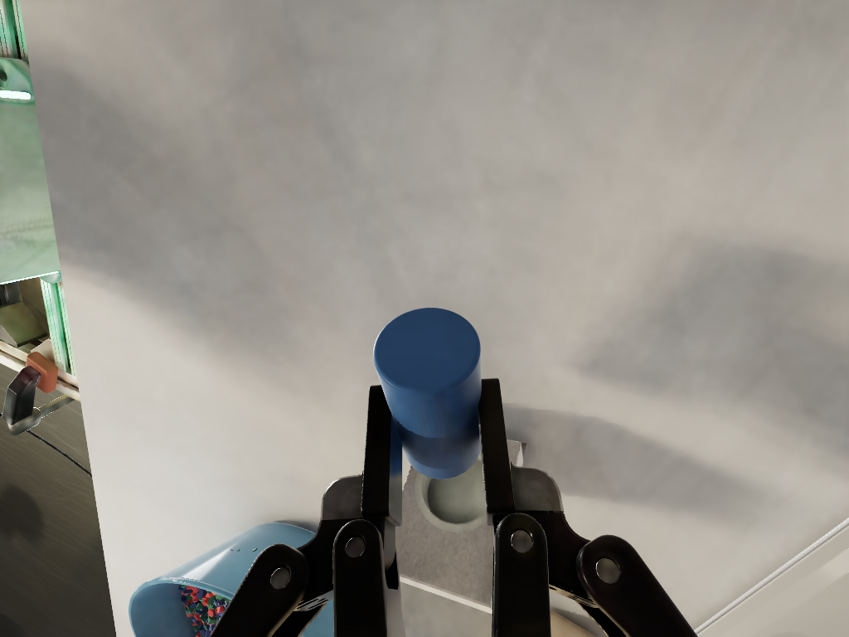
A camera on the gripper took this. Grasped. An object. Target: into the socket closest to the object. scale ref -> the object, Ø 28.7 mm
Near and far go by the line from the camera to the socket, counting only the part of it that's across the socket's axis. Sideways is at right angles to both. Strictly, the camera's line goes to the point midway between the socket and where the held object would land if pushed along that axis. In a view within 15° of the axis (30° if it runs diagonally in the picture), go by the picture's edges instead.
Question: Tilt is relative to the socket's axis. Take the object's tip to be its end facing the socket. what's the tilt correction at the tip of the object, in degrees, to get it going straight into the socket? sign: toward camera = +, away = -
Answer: +2°

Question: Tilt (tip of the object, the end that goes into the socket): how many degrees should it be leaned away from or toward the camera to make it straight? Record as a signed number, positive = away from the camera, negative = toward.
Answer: -2°

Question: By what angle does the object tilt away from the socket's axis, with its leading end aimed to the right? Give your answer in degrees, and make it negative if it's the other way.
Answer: -6

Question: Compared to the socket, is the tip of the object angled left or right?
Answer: Left.

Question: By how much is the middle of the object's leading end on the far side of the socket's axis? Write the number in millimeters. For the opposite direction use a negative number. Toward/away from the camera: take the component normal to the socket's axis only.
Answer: 7.1

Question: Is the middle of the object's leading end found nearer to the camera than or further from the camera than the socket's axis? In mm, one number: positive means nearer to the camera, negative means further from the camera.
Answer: -7.1

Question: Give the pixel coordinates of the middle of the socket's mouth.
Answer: (457, 484)

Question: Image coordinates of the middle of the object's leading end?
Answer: (442, 440)

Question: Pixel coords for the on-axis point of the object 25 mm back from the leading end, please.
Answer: (436, 407)

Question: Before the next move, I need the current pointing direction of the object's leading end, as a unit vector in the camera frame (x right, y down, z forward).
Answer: [0.11, 0.65, 0.75]

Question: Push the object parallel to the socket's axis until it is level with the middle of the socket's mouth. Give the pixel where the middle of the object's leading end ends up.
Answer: (453, 466)
